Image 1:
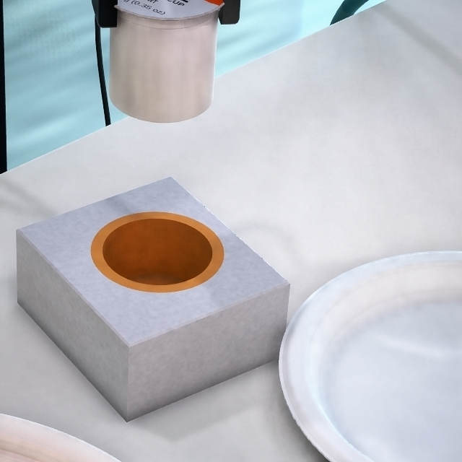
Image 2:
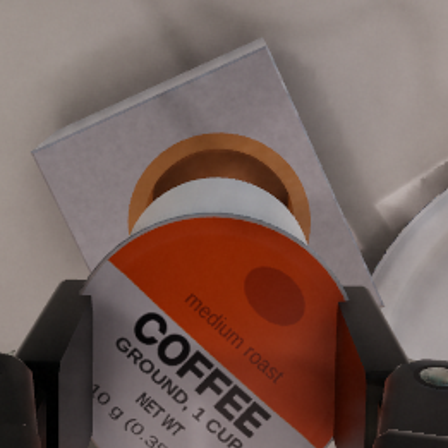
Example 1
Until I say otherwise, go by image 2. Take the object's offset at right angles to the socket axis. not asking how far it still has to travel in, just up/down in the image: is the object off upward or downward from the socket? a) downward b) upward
b
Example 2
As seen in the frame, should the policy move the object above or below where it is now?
Below
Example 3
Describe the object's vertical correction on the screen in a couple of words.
Move it down
